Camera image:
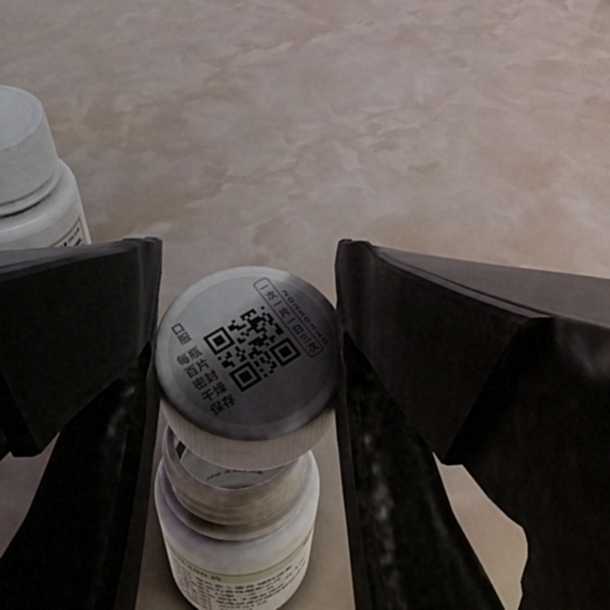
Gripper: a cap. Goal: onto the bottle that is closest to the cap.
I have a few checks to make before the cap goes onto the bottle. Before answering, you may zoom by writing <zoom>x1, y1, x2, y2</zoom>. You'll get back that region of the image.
<zoom>110, 200, 440, 530</zoom>
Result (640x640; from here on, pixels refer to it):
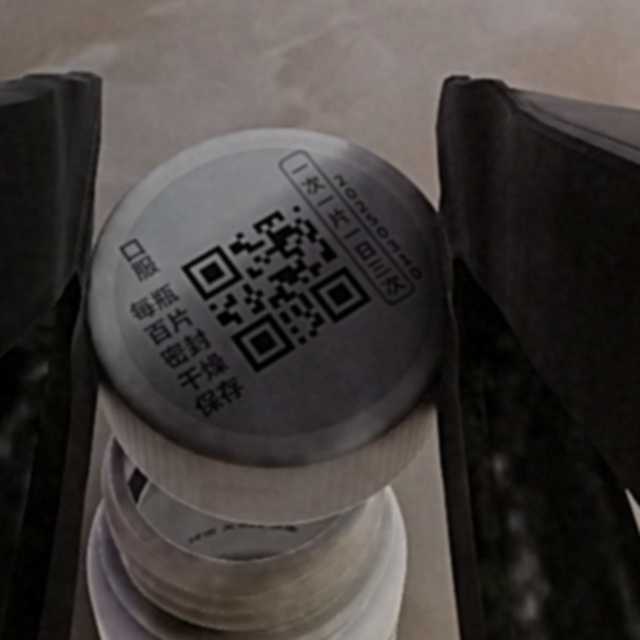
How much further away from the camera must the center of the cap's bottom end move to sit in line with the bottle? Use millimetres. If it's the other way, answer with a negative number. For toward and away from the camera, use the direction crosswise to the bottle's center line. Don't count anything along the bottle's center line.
0
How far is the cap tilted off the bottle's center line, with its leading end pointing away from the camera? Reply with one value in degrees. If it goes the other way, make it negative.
12
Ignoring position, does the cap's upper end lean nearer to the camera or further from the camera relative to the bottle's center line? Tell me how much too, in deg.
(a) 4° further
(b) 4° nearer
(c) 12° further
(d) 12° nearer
d
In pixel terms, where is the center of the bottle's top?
x=245, y=450
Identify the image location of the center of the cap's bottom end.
x=276, y=351
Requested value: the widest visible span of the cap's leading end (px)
354 px
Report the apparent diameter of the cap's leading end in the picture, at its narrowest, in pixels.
326 px
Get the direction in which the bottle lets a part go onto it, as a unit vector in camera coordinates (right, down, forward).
[-0.06, 0.67, 0.74]
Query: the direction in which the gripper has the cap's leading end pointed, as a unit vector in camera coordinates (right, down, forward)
[-0.07, 0.50, 0.86]
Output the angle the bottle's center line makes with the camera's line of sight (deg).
31°
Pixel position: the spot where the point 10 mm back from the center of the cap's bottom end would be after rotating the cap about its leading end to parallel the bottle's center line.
x=275, y=265
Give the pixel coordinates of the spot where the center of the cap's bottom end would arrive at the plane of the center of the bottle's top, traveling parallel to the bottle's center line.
x=276, y=447
